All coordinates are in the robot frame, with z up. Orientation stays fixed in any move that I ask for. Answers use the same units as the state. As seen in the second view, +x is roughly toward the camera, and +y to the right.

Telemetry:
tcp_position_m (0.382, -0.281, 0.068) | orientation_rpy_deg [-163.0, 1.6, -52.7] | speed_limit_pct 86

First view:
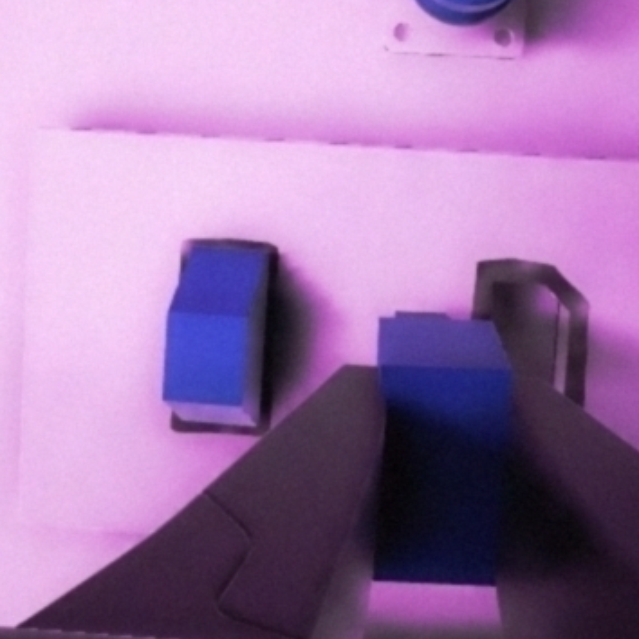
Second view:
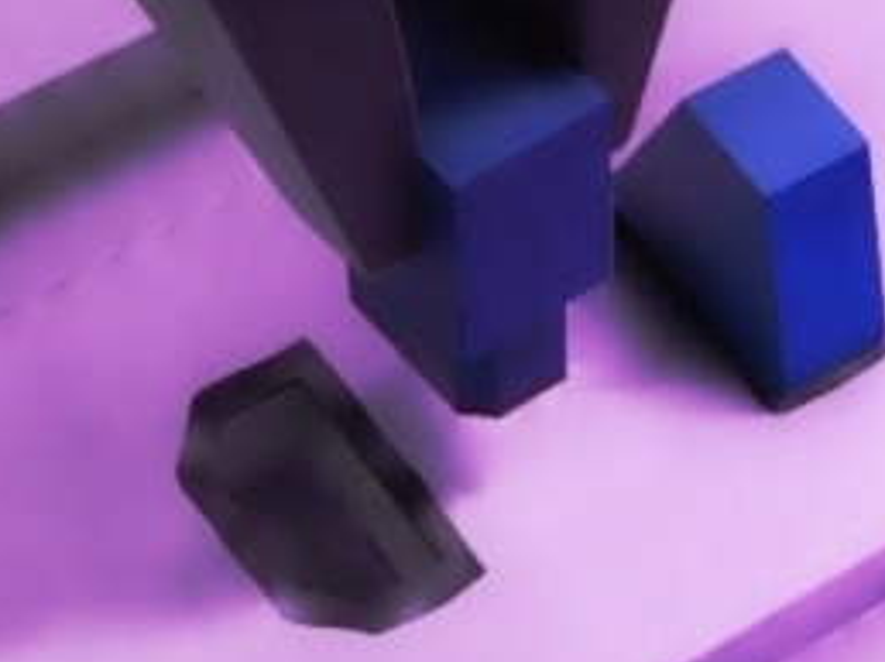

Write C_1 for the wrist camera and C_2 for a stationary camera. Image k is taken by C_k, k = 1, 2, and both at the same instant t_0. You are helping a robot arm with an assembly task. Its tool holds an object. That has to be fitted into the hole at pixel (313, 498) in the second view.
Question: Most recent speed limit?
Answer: 86%
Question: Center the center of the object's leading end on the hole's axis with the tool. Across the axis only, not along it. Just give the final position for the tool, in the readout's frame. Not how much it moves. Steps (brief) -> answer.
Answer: Now at (0.382, -0.281, 0.068)
Move by (0.009, -0.008, 0.000)
x: 0.382 + 0.009 = 0.391
y: -0.281 - 0.008 = -0.289
z: 0.068 + 0.000 = 0.068
Final answer: (0.391, -0.289, 0.068)
